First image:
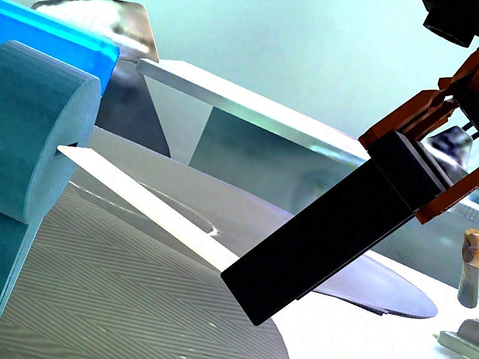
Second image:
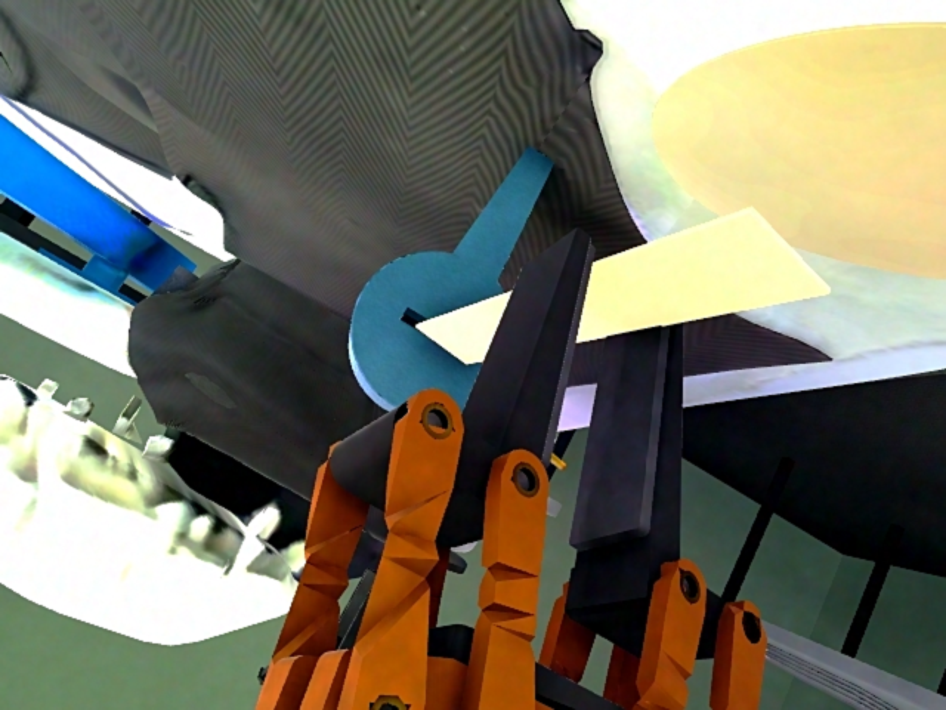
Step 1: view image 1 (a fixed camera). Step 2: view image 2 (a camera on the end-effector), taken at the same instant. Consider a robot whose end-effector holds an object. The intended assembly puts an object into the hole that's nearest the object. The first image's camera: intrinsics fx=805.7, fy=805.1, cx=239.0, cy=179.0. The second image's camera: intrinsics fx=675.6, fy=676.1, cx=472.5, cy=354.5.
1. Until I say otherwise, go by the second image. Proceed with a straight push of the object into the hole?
Not yet. Swing the object's back end 17 degrees left, pivoting on its leading end. Move the object 2 mm left and 5 mm up in the image. Then guide it straight in.
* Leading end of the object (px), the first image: (74, 148)
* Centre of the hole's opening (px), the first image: (65, 151)
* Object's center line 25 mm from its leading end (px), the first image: (122, 184)
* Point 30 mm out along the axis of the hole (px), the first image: (134, 182)
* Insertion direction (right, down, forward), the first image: [-0.91, -0.41, 0.02]
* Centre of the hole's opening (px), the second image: (436, 332)
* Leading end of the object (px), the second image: (442, 344)
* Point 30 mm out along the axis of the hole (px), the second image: (449, 319)
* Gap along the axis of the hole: 4 mm
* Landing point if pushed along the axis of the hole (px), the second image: (440, 345)
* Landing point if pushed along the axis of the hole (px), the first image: (65, 144)

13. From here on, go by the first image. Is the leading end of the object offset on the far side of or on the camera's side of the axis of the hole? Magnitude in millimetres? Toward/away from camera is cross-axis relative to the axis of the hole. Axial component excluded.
4 mm to the camera's side

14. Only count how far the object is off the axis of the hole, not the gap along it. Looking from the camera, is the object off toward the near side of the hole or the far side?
Near side
